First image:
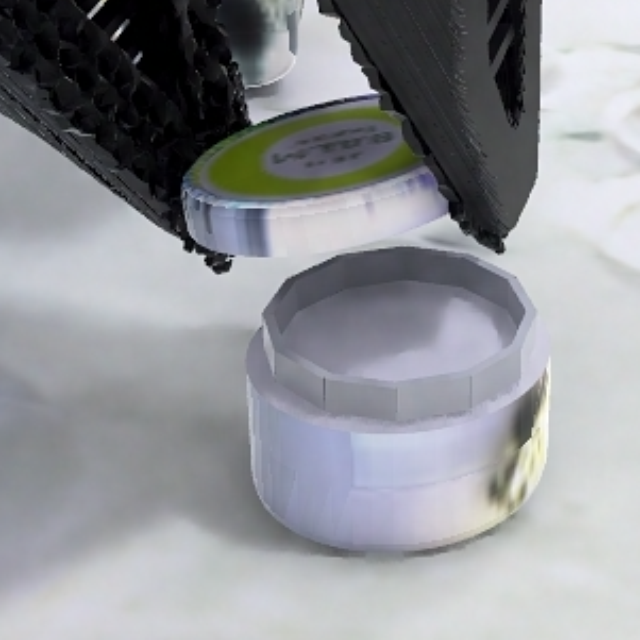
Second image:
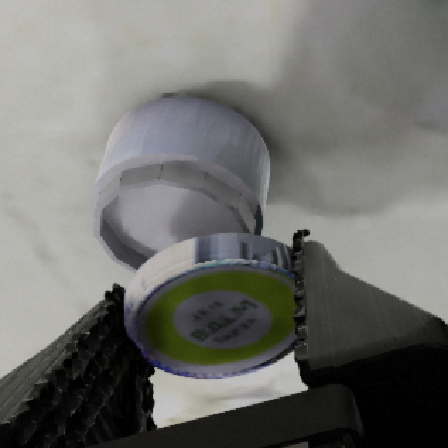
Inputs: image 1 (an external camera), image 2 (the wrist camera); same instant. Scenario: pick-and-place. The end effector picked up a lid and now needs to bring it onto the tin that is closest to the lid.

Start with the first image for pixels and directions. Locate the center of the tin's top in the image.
(400, 311)
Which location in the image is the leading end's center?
(348, 190)
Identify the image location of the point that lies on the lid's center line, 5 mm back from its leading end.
(340, 156)
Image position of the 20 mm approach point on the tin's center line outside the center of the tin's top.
(399, 175)
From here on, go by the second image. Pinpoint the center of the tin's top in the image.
(172, 236)
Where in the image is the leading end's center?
(220, 298)
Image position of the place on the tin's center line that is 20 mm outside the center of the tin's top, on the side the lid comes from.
(156, 310)
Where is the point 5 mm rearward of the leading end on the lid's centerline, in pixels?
(222, 317)
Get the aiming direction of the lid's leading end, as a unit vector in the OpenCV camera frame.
[-0.13, -0.71, 0.69]
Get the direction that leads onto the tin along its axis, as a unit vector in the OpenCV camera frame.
[0.08, -0.73, 0.68]
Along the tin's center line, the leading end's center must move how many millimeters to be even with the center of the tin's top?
12.2 mm
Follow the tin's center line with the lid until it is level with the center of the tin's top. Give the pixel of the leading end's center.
(228, 254)
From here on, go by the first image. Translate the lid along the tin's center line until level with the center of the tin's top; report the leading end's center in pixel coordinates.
(350, 270)
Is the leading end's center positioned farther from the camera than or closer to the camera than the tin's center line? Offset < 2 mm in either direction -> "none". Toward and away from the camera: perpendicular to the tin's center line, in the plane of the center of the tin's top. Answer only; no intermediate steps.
farther
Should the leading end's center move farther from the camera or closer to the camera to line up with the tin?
closer
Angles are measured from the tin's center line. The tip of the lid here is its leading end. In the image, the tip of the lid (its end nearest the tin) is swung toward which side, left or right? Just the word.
right
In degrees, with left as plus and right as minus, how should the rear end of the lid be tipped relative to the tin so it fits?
-10°
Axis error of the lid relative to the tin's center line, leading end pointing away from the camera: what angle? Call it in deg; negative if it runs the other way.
-6
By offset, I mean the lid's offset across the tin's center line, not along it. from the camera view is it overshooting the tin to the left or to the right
to the left
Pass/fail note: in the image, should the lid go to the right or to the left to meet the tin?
To the right
